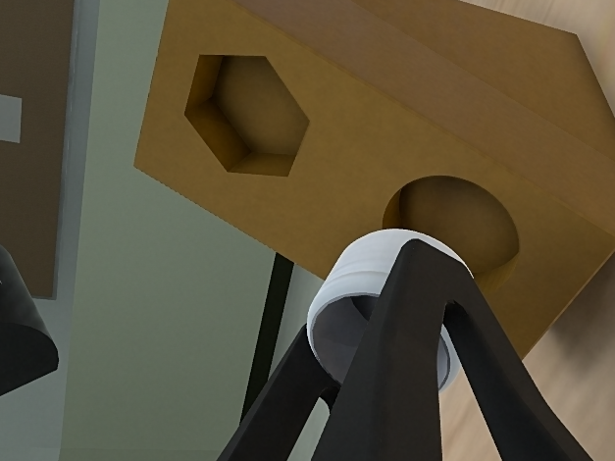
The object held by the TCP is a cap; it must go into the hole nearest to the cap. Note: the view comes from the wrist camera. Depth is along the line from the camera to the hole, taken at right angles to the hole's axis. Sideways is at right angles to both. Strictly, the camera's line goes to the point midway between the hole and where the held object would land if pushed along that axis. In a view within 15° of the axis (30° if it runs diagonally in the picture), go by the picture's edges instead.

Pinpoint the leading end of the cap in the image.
(408, 287)
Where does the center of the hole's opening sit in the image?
(448, 240)
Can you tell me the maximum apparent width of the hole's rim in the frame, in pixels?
142
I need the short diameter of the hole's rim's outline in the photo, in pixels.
117
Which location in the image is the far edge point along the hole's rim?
(421, 288)
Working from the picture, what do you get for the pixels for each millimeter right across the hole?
4.1
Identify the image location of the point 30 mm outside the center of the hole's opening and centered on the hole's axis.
(410, 310)
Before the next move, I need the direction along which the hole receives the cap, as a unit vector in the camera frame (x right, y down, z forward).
[0.31, -0.55, 0.78]
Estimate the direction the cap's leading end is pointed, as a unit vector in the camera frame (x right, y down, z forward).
[0.26, -0.58, 0.77]
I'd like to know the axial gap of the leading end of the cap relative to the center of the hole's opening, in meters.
0.0236
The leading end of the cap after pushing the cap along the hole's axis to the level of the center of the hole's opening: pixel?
(439, 234)
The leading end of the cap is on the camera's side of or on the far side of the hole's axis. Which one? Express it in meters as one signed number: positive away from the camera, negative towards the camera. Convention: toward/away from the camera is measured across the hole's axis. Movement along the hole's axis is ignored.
-0.0001
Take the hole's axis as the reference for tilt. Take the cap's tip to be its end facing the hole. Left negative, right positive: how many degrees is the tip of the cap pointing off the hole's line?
-3.2°
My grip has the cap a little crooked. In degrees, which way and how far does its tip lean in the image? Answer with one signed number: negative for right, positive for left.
3.2°
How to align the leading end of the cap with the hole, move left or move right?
right
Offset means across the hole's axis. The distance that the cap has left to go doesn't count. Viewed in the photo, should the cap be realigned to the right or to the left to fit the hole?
Right
